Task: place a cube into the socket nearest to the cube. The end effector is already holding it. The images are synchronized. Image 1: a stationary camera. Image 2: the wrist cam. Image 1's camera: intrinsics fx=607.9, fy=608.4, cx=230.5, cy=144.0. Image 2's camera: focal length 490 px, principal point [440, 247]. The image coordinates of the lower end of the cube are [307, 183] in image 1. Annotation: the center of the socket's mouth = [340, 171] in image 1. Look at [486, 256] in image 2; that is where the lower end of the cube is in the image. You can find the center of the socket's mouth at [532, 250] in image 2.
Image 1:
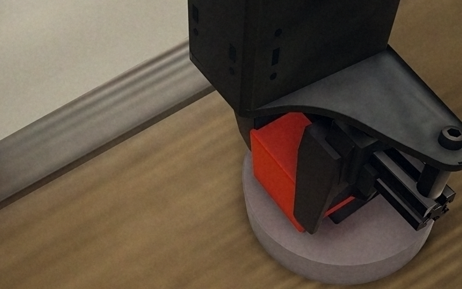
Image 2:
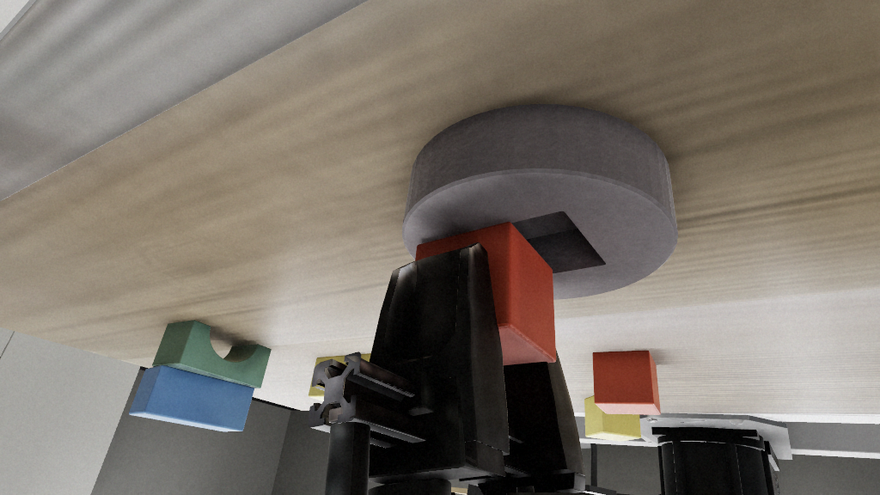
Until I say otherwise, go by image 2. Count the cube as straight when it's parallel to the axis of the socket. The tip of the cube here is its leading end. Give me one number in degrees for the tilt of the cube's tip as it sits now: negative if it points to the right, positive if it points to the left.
+2°

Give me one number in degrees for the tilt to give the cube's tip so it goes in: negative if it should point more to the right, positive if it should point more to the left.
-2°

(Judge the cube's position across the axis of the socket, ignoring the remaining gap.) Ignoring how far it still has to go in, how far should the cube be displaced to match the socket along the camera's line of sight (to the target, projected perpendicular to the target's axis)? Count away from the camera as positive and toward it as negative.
-3.6 mm

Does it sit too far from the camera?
Yes.

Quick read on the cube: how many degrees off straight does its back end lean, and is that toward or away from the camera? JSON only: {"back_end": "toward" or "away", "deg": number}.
{"back_end": "toward", "deg": 2}

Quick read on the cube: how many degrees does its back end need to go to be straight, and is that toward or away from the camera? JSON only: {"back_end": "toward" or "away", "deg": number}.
{"back_end": "away", "deg": 2}

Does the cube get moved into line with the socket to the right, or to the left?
right

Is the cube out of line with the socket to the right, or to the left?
left

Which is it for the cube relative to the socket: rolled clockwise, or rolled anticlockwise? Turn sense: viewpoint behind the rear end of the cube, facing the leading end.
Clockwise
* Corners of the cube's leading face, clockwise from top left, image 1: [252, 175], [315, 138], [365, 192], [299, 233]
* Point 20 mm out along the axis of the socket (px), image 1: [343, 141]
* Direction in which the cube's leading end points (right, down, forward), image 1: [0.07, 0.58, 0.81]
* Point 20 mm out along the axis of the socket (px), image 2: [531, 319]
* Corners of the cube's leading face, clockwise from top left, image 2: [415, 243], [510, 219], [553, 268], [467, 285]
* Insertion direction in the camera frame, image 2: [0.11, -0.88, 0.46]
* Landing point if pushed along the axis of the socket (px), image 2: [486, 254]
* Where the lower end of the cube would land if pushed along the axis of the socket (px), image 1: [307, 184]

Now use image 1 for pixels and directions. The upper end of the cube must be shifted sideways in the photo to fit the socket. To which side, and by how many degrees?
Left, 2°

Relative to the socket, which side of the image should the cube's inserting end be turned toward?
Right
